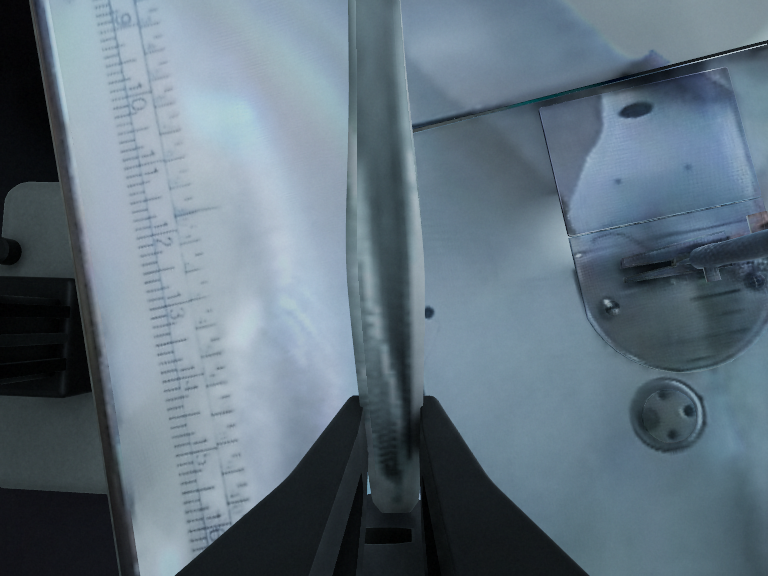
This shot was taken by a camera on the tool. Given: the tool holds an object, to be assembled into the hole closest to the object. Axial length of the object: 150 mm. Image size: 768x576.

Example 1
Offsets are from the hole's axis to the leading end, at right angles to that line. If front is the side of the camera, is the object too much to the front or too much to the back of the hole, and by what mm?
Too much to the back, 5.0 mm.

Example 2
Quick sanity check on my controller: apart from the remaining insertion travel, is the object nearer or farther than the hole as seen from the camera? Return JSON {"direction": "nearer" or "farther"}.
{"direction": "farther"}

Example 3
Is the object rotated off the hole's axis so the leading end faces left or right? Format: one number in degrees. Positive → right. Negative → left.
0

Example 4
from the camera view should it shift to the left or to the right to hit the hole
to the left

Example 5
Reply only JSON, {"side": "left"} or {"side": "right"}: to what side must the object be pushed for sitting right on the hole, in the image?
{"side": "left"}

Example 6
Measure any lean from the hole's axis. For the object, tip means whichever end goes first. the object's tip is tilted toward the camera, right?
no

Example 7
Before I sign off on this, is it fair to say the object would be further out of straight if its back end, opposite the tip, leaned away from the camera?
No

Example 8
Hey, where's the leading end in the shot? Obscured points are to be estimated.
(395, 506)

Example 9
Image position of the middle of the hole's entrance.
(384, 535)

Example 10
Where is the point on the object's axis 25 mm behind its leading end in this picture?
(394, 451)

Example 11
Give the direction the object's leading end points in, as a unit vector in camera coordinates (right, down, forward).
[0.03, 0.74, 0.67]

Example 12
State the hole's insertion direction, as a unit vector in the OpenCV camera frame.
[0.05, 0.93, 0.37]

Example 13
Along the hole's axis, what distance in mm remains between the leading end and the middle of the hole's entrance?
3.9 mm

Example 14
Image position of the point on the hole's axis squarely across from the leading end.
(383, 523)

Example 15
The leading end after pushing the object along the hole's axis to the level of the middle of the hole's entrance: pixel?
(396, 518)

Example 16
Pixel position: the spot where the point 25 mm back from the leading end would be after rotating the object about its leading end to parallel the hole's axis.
(391, 420)
